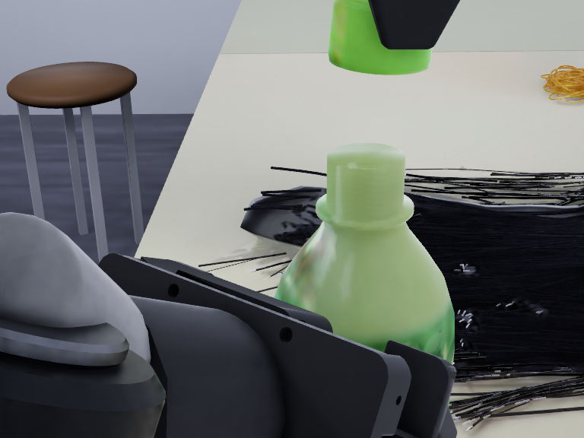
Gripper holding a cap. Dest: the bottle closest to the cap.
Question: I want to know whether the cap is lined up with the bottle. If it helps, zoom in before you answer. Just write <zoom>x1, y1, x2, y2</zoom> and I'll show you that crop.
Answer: <zoom>250, 0, 480, 230</zoom>
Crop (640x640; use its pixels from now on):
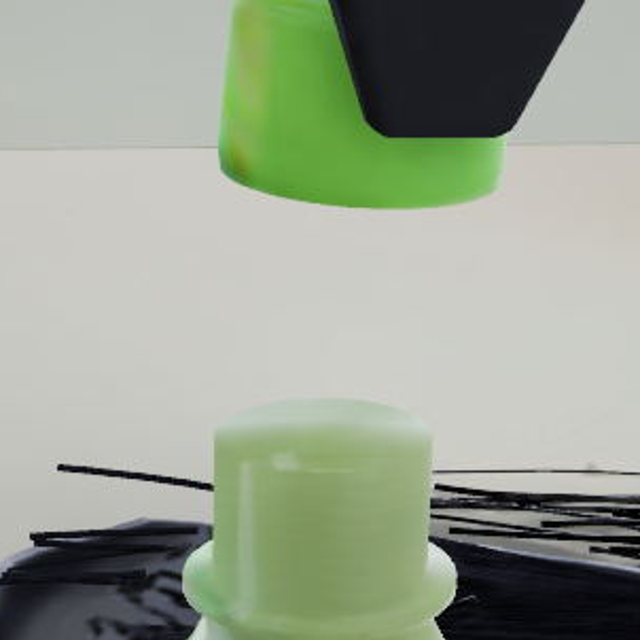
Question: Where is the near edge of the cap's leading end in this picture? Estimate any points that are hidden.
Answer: (359, 209)
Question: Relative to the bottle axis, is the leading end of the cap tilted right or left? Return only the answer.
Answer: Left
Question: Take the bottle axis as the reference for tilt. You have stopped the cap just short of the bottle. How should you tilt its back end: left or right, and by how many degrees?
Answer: Left, 3°
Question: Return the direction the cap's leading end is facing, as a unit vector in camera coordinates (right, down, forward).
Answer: [-0.04, 0.91, 0.41]
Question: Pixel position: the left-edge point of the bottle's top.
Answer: (212, 432)
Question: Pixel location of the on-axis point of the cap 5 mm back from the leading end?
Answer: (362, 126)
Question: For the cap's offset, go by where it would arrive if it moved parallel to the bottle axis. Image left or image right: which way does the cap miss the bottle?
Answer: Image right
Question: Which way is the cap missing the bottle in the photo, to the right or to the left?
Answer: It's missing it to the right.
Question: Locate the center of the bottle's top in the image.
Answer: (323, 434)
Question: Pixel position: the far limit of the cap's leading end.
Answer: (358, 140)
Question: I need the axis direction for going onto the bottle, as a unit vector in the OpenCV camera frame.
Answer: [0.02, 0.90, 0.43]
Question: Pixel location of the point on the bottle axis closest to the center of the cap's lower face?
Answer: (327, 175)
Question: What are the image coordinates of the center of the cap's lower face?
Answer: (358, 172)
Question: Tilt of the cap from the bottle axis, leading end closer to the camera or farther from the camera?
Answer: Closer
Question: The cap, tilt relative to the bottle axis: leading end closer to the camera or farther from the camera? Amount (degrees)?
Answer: 2 degrees closer
